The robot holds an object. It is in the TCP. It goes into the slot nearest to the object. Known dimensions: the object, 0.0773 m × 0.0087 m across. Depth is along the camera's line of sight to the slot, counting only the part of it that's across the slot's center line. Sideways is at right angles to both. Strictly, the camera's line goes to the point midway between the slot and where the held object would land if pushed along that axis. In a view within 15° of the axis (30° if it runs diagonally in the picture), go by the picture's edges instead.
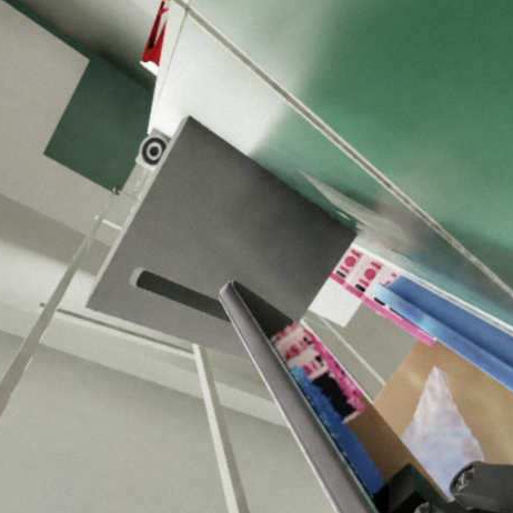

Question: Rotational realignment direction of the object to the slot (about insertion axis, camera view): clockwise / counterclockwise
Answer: counterclockwise

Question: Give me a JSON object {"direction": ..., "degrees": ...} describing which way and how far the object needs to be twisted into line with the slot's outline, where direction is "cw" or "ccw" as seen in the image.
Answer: {"direction": "ccw", "degrees": 11}

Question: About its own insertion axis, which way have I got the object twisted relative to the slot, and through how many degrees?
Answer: Clockwise, through 11 degrees.

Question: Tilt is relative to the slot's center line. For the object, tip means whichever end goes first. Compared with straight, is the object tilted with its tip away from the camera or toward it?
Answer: It's tilted with its tip toward the camera.

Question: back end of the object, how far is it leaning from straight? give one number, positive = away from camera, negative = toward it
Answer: +12°

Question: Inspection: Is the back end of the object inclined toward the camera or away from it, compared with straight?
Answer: The back end is inclined 12° away from the camera.

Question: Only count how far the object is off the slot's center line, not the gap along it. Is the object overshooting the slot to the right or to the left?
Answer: right

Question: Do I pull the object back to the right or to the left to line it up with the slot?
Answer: left

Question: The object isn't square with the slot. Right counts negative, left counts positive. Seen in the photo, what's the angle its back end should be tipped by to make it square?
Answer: 2°
